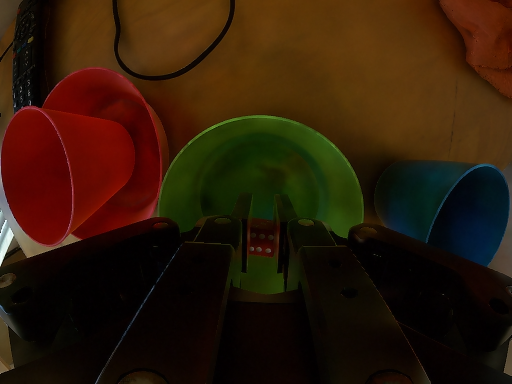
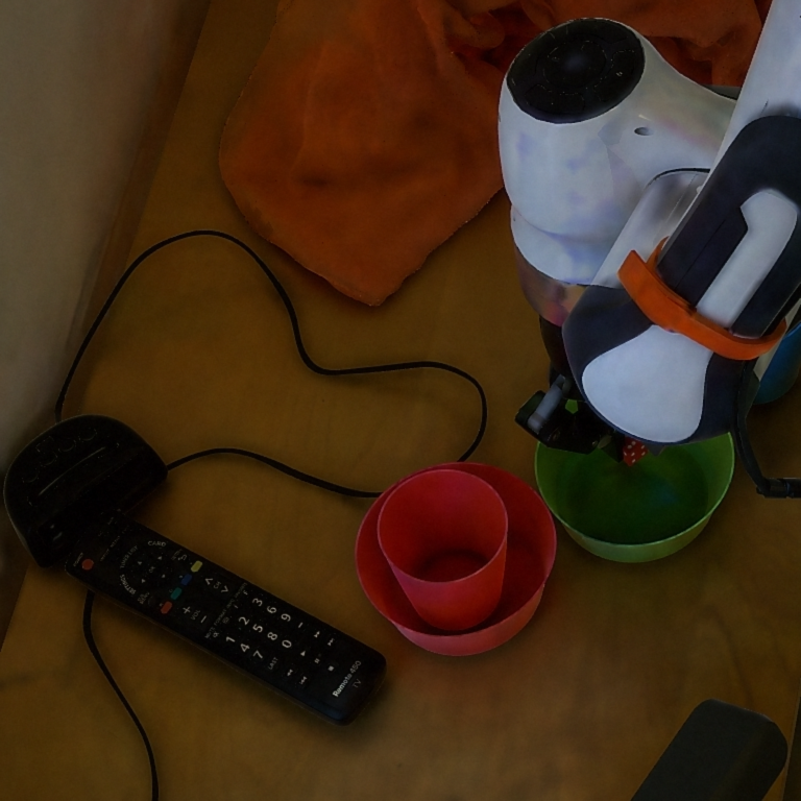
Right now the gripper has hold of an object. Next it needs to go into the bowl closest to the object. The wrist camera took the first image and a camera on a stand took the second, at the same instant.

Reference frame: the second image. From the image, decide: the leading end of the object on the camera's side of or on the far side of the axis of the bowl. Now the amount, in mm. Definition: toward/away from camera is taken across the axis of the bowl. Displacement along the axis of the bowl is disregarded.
Far side, 1.3 mm

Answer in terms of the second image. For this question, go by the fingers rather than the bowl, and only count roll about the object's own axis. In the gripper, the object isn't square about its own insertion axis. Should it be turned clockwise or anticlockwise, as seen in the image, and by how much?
anticlockwise, 6°

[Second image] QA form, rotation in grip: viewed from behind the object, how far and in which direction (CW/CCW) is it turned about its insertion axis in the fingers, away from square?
6° CW

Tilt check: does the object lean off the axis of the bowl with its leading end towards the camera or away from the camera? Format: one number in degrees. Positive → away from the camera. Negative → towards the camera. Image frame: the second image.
0

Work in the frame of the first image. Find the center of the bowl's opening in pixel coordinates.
(259, 228)

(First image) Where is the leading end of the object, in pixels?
(260, 230)

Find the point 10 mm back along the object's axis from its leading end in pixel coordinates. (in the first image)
(259, 239)

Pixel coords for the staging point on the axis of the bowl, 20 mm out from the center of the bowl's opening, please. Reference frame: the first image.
(259, 245)

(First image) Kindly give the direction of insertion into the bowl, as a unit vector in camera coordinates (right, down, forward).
[0.03, -0.25, 0.97]

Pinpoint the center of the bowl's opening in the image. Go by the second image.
(634, 459)

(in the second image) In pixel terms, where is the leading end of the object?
(632, 452)

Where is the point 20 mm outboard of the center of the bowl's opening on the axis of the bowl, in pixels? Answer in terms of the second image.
(631, 442)

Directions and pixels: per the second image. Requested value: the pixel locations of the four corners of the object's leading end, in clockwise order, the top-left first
(614, 451), (634, 437), (649, 452), (629, 467)

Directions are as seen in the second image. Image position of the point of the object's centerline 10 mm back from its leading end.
(630, 443)

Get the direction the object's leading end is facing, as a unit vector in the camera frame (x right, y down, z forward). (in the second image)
[0.14, 0.52, 0.84]

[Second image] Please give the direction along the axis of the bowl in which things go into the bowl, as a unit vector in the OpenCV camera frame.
[0.13, 0.53, 0.84]

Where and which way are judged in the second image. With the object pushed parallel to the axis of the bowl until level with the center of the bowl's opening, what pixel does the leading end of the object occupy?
(632, 458)

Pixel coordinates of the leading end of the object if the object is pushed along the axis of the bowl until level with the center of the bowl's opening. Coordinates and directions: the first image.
(260, 225)

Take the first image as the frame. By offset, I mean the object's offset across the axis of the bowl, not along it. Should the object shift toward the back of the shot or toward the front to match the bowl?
Toward the back

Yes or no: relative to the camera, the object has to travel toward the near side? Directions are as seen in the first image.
No
